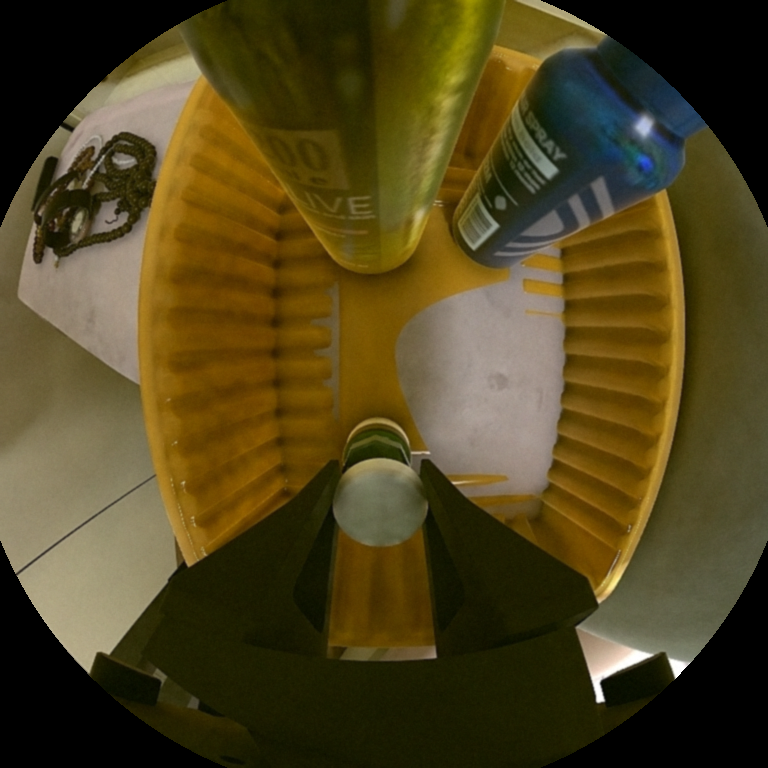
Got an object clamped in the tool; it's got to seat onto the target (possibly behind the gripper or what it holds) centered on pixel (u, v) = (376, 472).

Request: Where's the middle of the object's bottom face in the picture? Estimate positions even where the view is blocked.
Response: x=380, y=498
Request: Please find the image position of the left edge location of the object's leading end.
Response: x=335, y=496
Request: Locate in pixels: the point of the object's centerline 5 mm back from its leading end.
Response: x=380, y=505
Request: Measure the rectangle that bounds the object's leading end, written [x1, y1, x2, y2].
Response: [335, 457, 425, 533]
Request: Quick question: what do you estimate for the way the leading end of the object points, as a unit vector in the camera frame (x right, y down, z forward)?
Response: [0.00, -0.13, 0.99]
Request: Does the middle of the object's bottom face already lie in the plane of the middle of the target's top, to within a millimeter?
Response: No
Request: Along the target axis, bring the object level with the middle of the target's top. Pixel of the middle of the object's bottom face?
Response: x=380, y=484
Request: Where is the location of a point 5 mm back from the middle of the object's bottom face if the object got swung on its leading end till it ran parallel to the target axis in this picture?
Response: x=380, y=505
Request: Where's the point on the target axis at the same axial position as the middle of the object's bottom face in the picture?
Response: x=375, y=485
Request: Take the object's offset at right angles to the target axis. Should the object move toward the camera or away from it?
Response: toward
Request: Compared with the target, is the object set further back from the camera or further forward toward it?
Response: Further back
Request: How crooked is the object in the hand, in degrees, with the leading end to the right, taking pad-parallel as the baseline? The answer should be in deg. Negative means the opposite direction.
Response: 0
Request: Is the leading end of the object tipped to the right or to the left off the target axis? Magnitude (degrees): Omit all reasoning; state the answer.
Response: 0 deg
